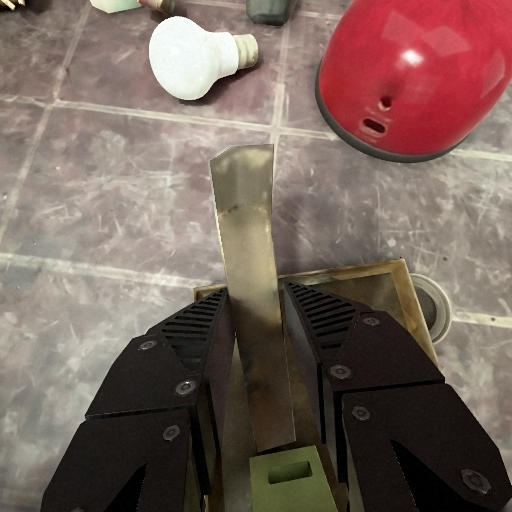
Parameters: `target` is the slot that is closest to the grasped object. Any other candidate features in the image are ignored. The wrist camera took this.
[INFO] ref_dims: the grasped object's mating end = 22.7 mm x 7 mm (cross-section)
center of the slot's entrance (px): [289, 472]
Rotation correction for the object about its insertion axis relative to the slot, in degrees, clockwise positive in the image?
+3.9
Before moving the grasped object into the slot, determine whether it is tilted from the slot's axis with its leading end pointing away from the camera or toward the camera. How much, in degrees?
away, 0.1°
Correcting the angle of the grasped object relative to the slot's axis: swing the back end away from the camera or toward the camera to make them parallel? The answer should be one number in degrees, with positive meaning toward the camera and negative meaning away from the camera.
-0.1
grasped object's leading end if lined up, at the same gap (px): [285, 442]
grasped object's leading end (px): [275, 442]
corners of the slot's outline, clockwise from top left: [266, 468], [308, 460], [313, 476], [268, 484]
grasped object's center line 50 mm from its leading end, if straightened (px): [263, 360]
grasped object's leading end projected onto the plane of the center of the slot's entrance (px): [279, 472]
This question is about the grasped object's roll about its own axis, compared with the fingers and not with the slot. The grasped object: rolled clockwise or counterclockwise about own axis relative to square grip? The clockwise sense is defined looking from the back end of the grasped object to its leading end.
counterclockwise
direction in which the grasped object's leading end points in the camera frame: [0.13, 0.98, 0.18]
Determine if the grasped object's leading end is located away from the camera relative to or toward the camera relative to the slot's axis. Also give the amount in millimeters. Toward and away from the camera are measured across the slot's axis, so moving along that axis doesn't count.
away, 0.5 mm
